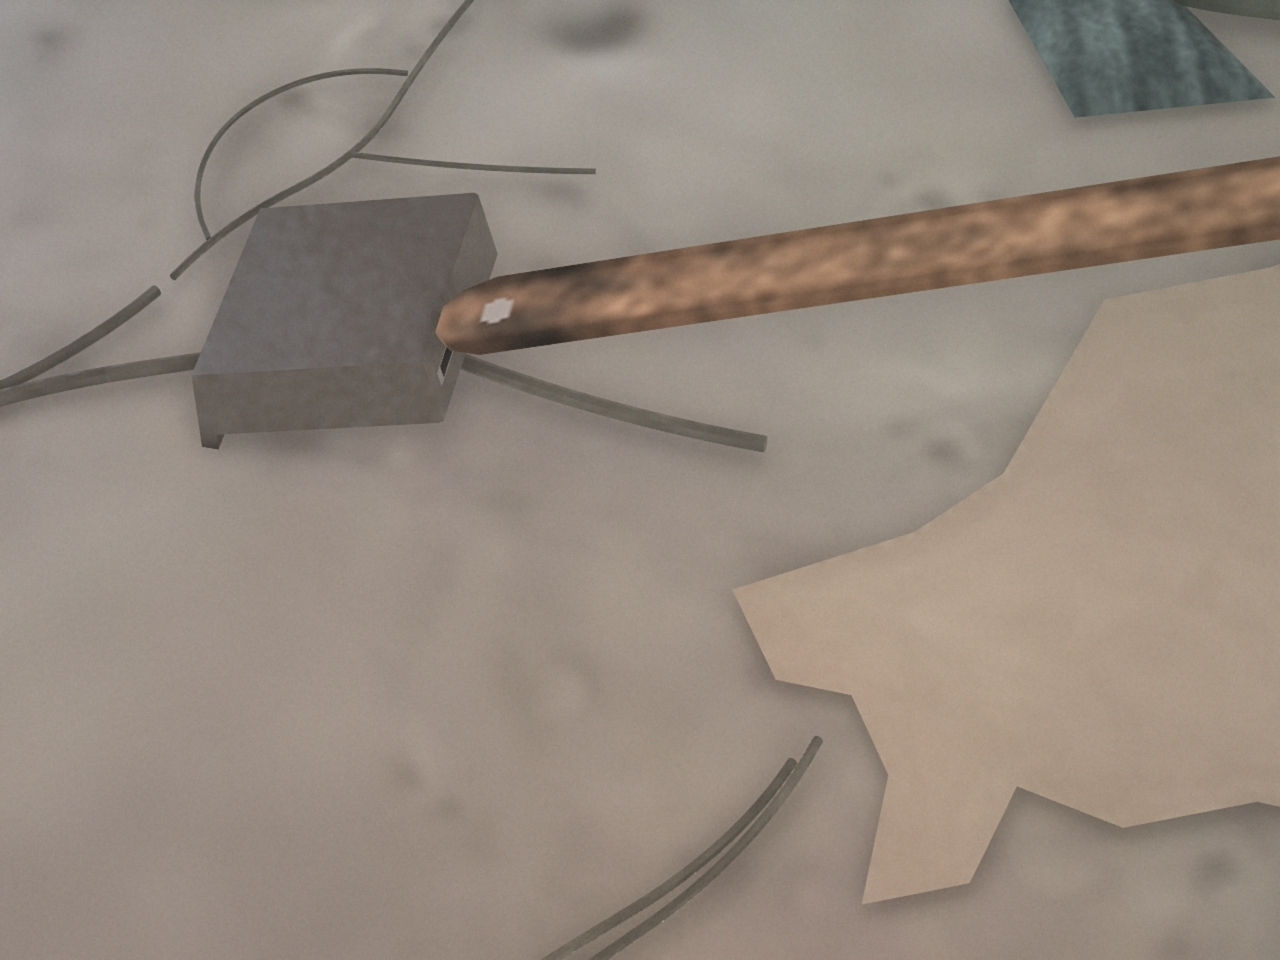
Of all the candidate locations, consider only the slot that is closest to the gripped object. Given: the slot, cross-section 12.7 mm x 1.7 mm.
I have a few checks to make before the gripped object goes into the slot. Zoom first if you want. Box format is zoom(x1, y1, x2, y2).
zoom(370, 100, 750, 480)
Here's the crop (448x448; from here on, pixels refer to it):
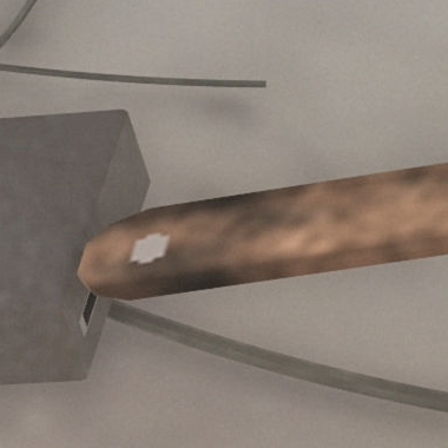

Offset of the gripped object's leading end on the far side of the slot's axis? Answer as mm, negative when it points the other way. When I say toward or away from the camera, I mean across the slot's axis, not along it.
-9.8

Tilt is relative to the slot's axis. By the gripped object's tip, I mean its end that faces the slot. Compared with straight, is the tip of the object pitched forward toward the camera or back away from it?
The tip is pitched back away from the camera.

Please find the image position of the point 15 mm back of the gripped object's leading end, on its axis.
(225, 241)

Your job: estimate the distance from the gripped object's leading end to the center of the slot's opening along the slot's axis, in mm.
2.0

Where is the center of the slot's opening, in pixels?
(98, 278)

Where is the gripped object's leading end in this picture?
(83, 262)

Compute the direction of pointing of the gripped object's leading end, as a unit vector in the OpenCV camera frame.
[-0.92, 0.12, 0.36]

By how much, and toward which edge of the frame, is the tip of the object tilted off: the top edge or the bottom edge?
4° toward the bottom edge

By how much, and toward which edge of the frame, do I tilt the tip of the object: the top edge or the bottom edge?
4° toward the top edge

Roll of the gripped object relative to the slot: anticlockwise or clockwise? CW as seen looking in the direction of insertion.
anticlockwise

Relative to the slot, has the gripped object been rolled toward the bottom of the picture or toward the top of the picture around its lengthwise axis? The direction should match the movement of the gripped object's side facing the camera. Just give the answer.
down

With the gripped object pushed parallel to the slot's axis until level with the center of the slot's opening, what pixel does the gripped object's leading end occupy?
(64, 263)
